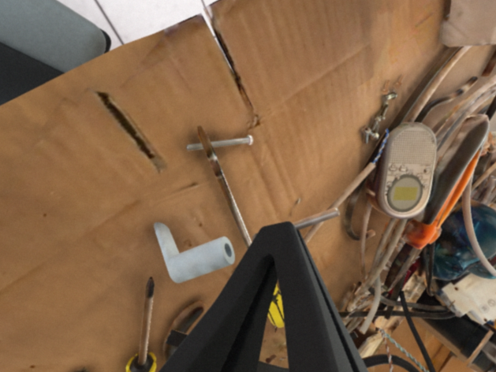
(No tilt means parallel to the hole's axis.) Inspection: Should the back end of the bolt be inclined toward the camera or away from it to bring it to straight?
The back end should be inclined 13° away from the camera.
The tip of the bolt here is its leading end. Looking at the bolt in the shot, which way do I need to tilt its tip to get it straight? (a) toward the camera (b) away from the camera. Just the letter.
a
